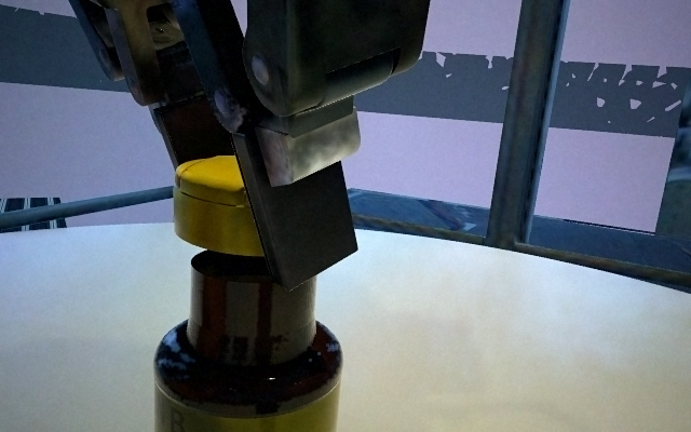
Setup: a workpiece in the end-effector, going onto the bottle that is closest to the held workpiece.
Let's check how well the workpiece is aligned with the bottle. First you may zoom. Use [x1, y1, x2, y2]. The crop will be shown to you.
[130, 150, 360, 380]
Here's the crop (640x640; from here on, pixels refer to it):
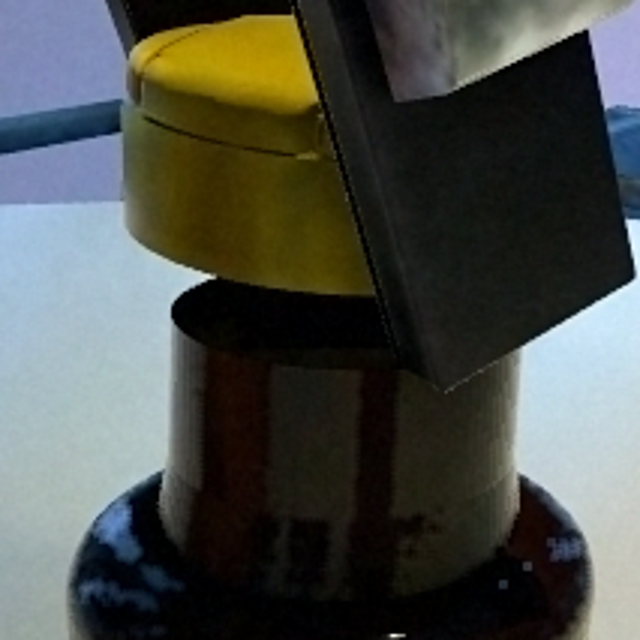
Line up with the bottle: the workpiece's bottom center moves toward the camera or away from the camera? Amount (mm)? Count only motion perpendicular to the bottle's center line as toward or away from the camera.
Toward, 5 mm
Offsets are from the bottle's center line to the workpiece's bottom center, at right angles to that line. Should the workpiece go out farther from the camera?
No
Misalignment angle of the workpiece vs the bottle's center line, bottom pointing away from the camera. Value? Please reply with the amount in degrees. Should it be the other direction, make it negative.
3
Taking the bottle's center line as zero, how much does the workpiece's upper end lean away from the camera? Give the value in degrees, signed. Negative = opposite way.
-3
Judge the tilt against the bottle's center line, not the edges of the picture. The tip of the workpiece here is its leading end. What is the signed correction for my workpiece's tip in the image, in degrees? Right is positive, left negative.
2°
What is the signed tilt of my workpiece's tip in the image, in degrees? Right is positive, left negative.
-2°
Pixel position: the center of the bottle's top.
(352, 310)
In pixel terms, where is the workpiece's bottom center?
(343, 222)
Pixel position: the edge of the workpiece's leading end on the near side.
(338, 294)
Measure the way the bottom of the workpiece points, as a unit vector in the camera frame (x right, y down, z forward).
[-0.12, 0.96, 0.26]
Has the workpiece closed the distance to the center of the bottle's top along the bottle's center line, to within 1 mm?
No
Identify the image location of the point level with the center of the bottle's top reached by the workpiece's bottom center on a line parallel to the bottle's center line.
(339, 295)
